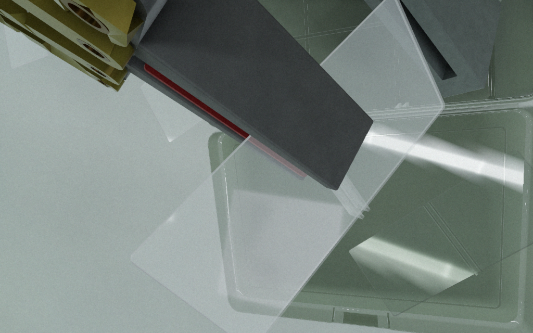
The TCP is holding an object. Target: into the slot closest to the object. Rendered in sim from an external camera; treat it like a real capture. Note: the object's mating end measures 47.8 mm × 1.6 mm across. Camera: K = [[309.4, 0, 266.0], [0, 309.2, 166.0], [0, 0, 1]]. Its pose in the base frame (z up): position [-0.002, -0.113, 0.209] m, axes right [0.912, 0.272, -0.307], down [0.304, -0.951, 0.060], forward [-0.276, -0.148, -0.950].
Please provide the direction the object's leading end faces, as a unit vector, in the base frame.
[0.32, 0.81, -0.48]
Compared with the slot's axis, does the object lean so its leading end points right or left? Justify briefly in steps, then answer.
Leading end at (420, 54)
50 mm back along its center line: (335, 151)
If it were straight, that would be at (383, 177)
The difference has a component of 53.1 px left
At about 3.35 px/mm, that's 53.1 / 3.35 = 15.9 mm
Its rear end leans asin(15.9 / 50) = 19° that way, so its leading end points right
Answer: Right
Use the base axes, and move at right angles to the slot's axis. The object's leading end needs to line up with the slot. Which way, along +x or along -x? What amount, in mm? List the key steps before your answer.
Move right ≈ -3.6 mm, along [1.00, 0.03, 0.06]
Move to the far side ≈ -0.2 mm, along [0.06, -0.47, -0.88]
x: -3.6 × 1.0 + -0.2 × 0.06 = -3.6 mm
Answer: 3.6 mm -x
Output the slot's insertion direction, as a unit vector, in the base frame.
[0.00, 0.88, -0.47]
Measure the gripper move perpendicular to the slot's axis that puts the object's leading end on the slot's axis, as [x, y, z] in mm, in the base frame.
[-3.6, 0.0, 0.0]
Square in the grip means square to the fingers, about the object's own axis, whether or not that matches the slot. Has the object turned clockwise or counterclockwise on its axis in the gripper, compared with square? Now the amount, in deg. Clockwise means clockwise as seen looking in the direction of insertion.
1 deg clockwise
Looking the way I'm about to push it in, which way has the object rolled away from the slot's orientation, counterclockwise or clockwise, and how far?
Clockwise, 3°.
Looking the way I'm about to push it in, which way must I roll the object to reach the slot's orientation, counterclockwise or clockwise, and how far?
Counterclockwise, 3°.
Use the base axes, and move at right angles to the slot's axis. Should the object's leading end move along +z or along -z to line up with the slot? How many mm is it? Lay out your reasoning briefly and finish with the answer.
Move right ≈ -3.6 mm, along [1.00, 0.03, 0.06]
Move to the far side ≈ -0.2 mm, along [0.06, -0.47, -0.88]
z: -3.6 × 0.06 + -0.2 × -0.88 = 0.0 mm
Answer: 0.0 mm
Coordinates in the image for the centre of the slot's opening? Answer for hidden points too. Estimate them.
(416, 34)
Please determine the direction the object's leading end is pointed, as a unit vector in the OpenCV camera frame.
[0.66, -0.71, 0.25]
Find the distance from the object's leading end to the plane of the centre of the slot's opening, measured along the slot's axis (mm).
8.9
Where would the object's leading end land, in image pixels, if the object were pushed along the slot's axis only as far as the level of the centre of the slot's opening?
(426, 35)
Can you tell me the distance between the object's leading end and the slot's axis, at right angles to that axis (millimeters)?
3.6
